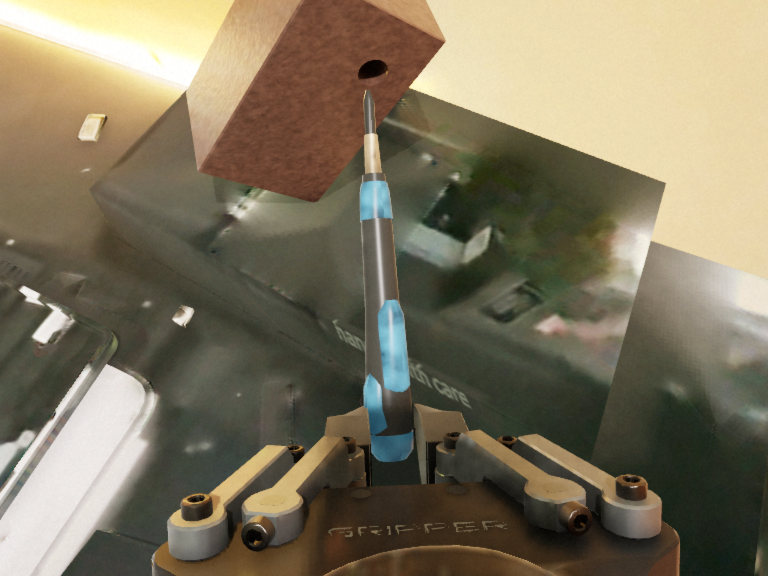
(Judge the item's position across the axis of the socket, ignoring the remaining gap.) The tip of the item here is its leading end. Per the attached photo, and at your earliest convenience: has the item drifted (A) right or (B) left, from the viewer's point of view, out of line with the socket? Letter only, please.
B
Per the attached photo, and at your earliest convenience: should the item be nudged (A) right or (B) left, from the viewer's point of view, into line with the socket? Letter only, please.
A
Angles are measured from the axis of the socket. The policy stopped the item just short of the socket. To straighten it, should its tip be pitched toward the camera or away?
Its tip should be pitched away from the camera.
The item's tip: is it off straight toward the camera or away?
Toward, by 27°.
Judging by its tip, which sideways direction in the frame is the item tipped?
Right
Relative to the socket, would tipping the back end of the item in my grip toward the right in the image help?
Yes
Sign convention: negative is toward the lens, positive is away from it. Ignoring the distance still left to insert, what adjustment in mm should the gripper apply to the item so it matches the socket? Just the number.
8
